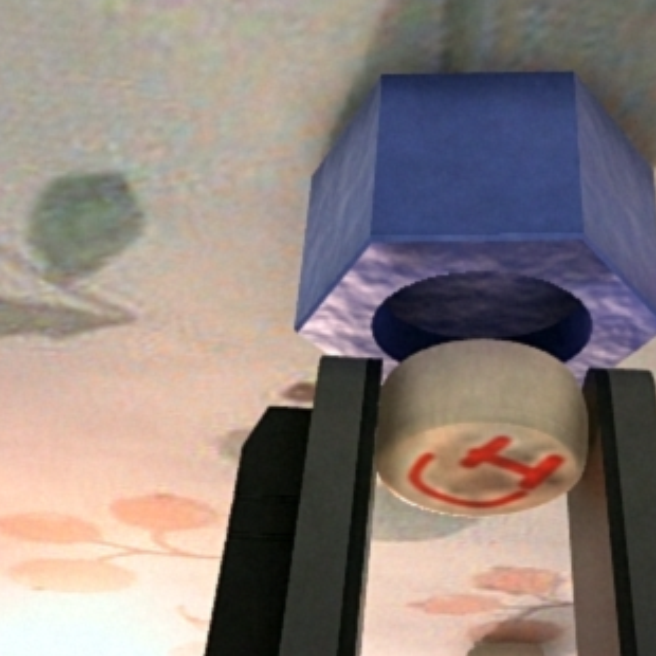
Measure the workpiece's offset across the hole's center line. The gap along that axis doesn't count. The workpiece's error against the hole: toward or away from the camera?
Away
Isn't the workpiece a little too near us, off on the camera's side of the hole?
No
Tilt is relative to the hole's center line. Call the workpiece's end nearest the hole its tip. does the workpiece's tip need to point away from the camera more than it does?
no
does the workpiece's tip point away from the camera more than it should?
yes
